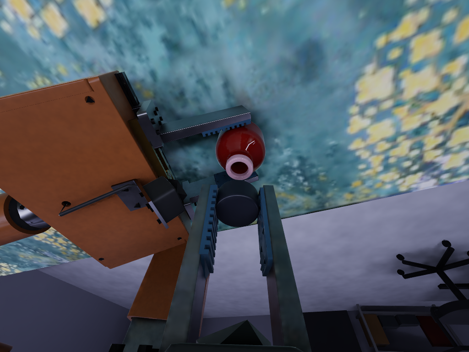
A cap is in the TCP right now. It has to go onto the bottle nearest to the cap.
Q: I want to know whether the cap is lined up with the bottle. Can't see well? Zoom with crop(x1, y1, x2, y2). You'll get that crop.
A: crop(180, 120, 290, 230)
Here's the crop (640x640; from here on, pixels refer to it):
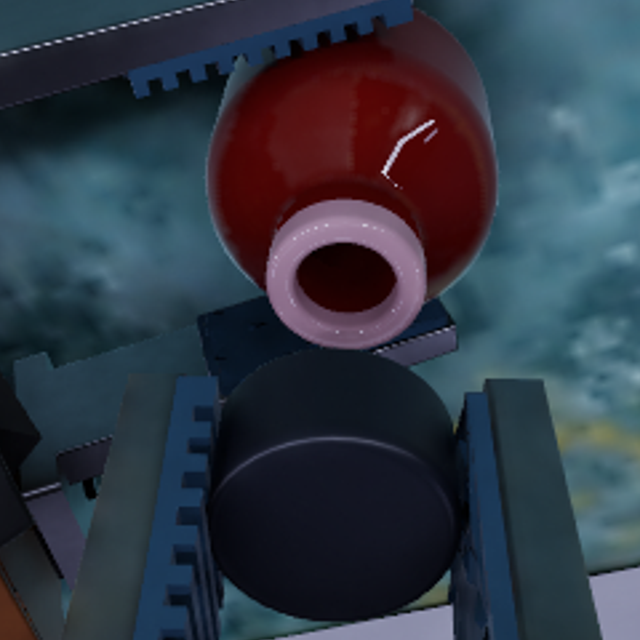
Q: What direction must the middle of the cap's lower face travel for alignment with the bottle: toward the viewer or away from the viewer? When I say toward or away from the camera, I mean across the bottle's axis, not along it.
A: away
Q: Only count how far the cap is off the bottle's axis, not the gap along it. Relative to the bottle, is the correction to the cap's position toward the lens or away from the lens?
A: Away from the lens
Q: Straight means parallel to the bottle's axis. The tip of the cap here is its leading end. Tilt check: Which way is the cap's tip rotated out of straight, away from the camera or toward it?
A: The tip is rotated 6° away from the camera.
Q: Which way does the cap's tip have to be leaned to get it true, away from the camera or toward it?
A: Toward
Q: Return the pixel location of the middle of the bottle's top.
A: x=344, y=290
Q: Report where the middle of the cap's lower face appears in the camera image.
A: x=334, y=446
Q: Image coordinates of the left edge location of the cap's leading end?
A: x=214, y=440
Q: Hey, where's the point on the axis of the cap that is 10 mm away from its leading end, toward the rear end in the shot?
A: x=333, y=509
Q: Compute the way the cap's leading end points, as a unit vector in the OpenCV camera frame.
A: [0.03, -0.53, 0.85]
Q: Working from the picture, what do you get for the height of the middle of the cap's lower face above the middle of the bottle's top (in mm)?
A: 33 mm
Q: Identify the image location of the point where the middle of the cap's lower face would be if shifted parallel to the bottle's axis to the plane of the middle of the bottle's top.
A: x=345, y=271
